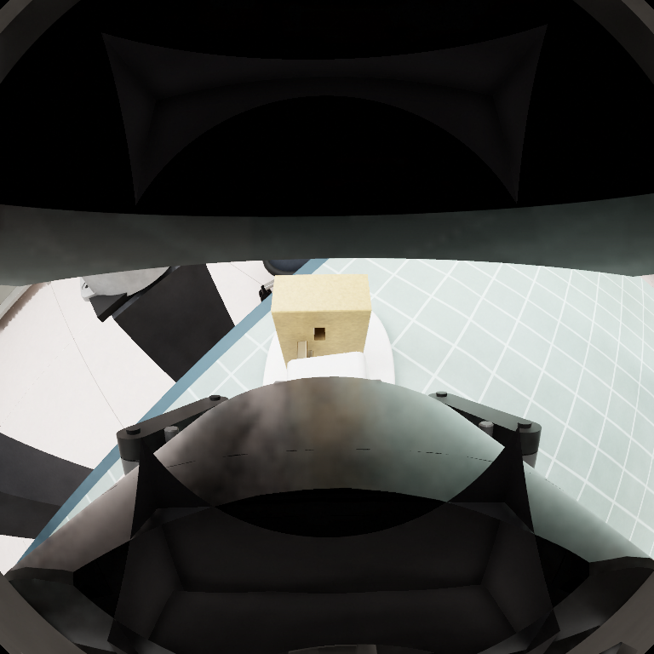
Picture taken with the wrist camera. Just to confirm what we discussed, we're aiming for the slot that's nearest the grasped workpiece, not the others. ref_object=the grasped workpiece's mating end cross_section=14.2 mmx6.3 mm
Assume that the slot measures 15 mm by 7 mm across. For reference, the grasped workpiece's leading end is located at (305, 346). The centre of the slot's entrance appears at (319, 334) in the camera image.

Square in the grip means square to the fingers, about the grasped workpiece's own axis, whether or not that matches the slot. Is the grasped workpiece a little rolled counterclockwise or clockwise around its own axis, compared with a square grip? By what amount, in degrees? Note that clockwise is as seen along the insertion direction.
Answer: Counterclockwise, 13.1 deg

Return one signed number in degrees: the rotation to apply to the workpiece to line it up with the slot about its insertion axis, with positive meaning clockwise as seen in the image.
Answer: 13.2

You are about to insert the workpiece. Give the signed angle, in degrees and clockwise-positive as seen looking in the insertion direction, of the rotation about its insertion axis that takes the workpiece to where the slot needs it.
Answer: +13.2°

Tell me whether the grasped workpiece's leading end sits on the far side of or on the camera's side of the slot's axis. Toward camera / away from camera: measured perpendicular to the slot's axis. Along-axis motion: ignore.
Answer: Far side

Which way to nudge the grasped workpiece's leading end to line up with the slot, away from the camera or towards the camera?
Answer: Towards

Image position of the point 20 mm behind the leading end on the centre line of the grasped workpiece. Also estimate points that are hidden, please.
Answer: (304, 374)

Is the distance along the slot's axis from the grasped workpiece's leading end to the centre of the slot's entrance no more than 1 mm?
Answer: No

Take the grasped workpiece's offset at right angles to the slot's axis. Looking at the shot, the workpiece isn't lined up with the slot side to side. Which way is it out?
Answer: Left

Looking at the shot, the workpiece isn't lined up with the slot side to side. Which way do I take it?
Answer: Right

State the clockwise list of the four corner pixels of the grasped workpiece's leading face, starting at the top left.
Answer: (297, 341), (306, 340), (313, 350), (303, 352)

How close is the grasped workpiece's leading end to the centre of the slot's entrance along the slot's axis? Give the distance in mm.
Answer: 3.7 mm

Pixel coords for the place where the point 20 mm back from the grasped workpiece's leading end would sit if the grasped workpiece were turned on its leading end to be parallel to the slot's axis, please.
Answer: (304, 374)

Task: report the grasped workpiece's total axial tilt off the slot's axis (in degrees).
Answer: 0.5 deg
